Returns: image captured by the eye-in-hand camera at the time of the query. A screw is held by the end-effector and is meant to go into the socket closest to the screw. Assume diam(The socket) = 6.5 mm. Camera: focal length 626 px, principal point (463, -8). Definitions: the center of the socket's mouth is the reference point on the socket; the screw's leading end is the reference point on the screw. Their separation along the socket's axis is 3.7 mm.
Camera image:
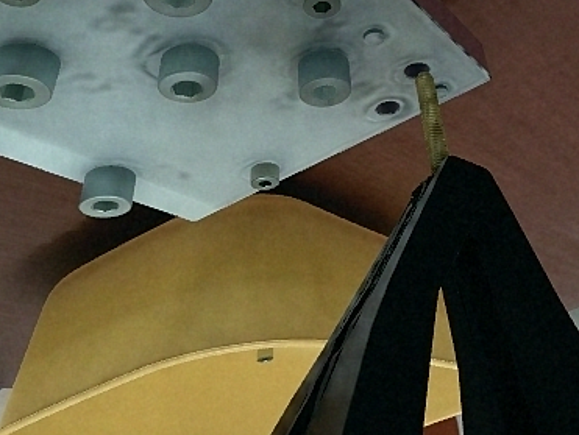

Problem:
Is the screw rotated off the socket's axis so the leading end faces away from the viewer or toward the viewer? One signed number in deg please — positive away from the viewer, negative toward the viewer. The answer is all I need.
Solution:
0
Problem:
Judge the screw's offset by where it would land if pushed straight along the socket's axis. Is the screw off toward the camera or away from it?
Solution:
toward
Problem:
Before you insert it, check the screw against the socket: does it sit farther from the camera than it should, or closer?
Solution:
Closer
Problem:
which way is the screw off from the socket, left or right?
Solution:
right
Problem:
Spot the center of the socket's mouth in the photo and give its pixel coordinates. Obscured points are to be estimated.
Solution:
(416, 71)
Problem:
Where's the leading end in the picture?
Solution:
(423, 75)
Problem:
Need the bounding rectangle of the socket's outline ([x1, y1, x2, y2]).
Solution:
[404, 63, 428, 78]
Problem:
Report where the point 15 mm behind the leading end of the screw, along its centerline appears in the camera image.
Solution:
(433, 126)
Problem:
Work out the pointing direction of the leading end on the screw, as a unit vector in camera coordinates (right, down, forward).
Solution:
[-0.20, -0.72, 0.67]
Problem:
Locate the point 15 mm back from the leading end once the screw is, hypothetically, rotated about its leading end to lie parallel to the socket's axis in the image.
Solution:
(433, 126)
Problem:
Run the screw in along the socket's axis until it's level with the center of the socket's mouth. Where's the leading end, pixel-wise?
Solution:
(421, 64)
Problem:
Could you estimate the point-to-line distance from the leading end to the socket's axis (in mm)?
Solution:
2.9
